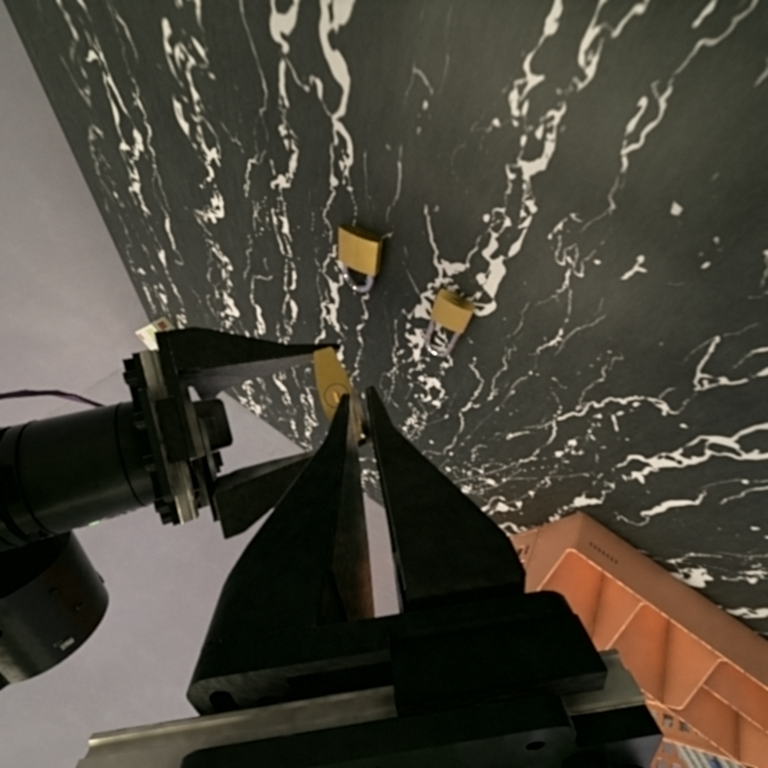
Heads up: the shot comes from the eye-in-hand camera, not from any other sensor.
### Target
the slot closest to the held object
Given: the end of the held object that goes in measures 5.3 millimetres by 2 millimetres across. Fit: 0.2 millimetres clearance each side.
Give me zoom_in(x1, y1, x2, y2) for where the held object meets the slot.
zoom_in(330, 370, 430, 470)
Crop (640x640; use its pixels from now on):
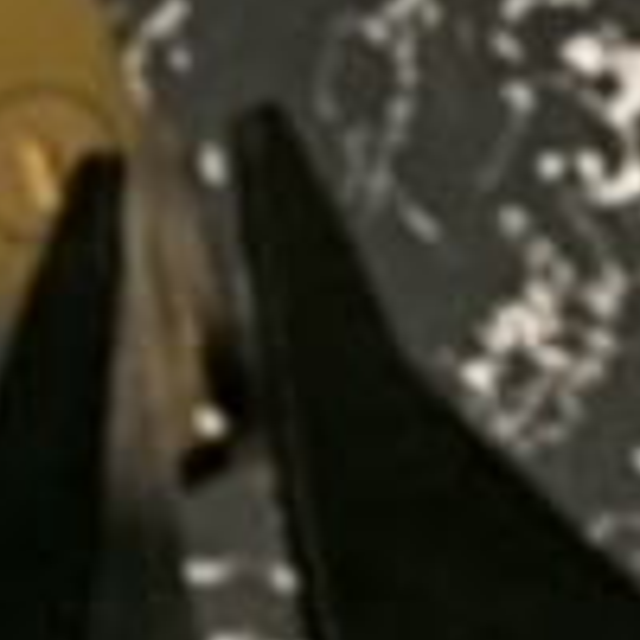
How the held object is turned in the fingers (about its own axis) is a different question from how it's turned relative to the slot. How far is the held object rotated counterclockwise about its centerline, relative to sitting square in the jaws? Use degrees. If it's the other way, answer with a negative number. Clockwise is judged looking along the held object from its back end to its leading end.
+12
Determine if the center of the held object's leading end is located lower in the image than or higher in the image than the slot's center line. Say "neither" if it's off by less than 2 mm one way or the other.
Lower
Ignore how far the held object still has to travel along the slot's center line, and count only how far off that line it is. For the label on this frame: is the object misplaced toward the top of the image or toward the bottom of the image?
Bottom
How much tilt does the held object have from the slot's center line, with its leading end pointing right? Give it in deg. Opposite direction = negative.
+3
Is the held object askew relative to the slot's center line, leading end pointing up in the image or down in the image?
Down
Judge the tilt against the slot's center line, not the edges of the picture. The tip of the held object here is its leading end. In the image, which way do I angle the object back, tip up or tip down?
Tip up
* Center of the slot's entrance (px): (43, 165)
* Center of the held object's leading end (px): (239, 336)
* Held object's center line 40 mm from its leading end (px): (198, 293)
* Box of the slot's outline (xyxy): [15, 120, 71, 209]
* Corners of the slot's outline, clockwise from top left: (15, 130), (45, 120), (71, 200), (40, 209)
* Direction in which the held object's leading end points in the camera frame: [0.01, 0.16, 0.99]
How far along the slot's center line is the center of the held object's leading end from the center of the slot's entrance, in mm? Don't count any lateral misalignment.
Unclear when looking along the axis: probably 5 to 24 mm. A look from the side would help.
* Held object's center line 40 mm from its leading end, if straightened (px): (239, 354)
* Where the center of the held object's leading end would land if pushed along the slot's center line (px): (239, 331)
